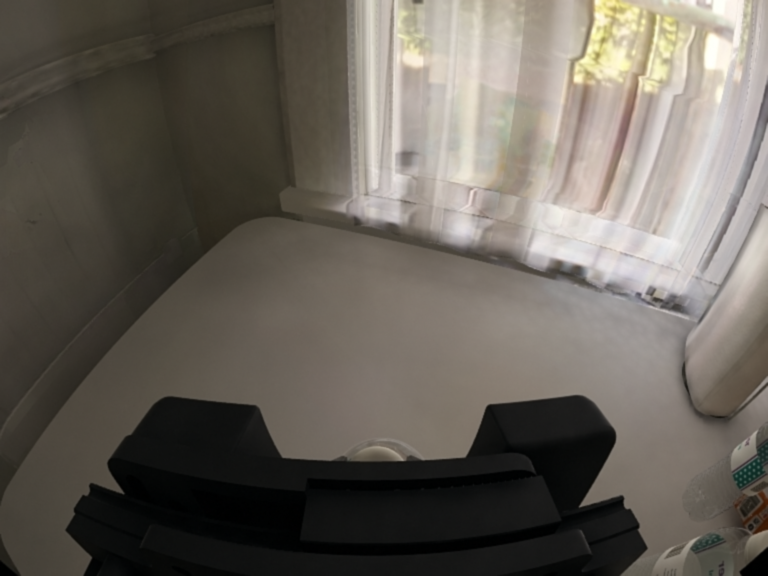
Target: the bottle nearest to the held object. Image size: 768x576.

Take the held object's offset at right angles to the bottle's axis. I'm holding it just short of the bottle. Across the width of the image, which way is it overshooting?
To the left.
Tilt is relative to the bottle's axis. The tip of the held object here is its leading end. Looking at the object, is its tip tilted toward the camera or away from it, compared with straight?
away
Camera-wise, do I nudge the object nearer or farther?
farther
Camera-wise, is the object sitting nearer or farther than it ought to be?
nearer
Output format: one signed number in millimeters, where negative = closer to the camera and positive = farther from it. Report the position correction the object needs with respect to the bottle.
9.6
